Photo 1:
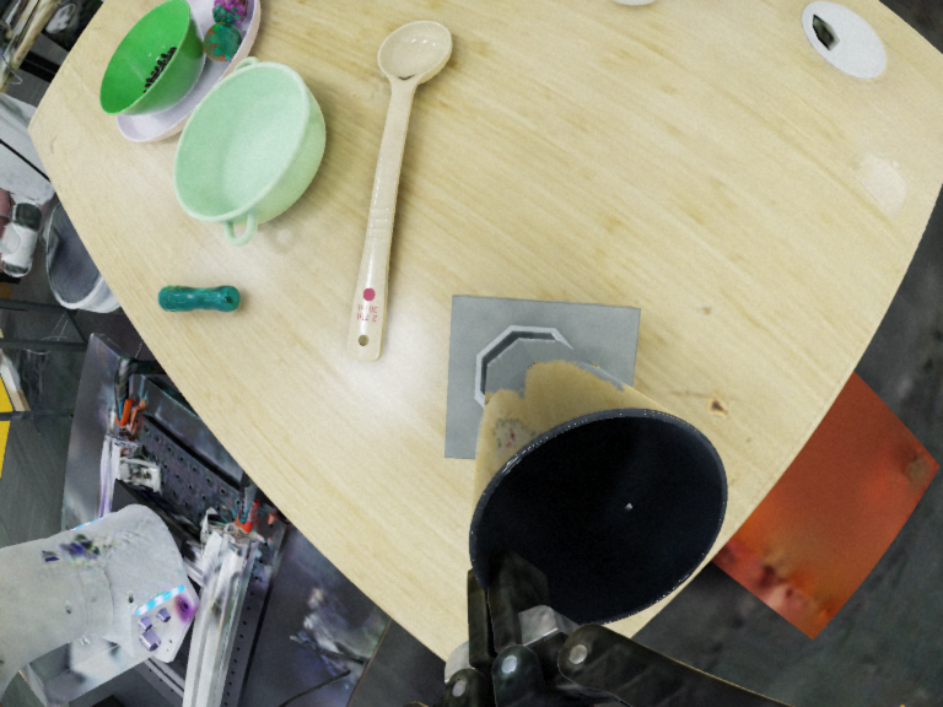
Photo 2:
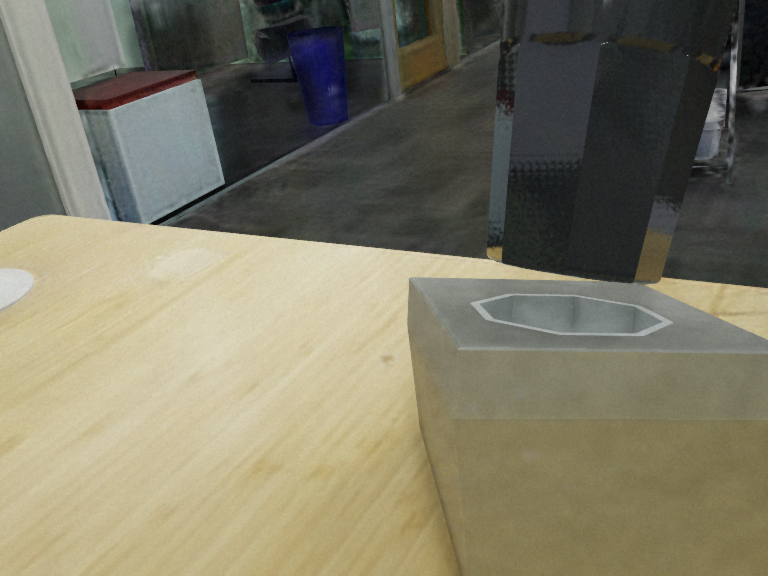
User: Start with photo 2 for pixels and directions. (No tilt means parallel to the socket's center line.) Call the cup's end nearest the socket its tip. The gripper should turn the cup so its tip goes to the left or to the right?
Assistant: So the tip goes to the right.

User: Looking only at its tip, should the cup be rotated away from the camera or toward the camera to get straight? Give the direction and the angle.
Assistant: Away from the camera, 5.1°
